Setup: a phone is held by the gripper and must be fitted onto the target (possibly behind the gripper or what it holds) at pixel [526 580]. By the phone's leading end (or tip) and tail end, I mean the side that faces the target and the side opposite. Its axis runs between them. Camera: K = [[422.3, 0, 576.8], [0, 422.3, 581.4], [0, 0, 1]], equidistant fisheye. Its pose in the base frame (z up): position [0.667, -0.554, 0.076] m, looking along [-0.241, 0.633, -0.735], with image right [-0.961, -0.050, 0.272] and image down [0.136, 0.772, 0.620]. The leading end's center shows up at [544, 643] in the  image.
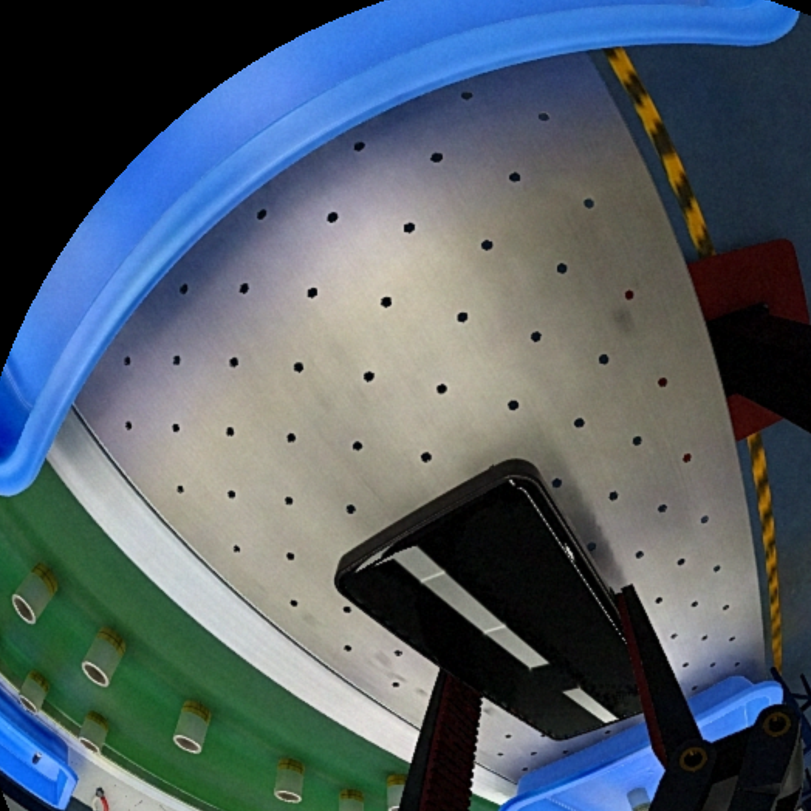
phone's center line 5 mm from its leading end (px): [546, 653]
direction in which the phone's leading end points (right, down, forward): [-0.19, -0.72, 0.66]
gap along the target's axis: 46.1 mm
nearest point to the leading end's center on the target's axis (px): [547, 649]
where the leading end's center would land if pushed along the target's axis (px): [524, 575]
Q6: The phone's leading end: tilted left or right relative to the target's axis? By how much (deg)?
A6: right, 6°
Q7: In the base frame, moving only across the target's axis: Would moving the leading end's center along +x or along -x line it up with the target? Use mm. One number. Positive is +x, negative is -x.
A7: -1.1
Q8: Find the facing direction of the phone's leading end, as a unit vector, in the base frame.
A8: [-0.07, -0.13, -0.99]
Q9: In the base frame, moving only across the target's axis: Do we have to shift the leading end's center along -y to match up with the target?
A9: no
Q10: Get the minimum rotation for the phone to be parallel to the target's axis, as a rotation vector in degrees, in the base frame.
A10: [8, -4, 0]
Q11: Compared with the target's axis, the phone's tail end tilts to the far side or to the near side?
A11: far side
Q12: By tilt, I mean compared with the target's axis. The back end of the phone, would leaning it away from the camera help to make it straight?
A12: No
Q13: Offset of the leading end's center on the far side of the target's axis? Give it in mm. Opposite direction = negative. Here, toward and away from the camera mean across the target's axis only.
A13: -4.0
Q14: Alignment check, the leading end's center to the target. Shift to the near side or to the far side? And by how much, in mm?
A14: far side, 4.0 mm
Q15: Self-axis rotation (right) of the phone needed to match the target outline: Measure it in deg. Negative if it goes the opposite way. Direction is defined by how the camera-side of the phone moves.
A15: +1
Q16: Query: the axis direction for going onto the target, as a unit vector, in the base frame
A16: [0.00, 0.00, -1.00]
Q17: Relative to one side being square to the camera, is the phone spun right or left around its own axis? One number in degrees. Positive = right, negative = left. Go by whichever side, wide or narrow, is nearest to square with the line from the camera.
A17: -21
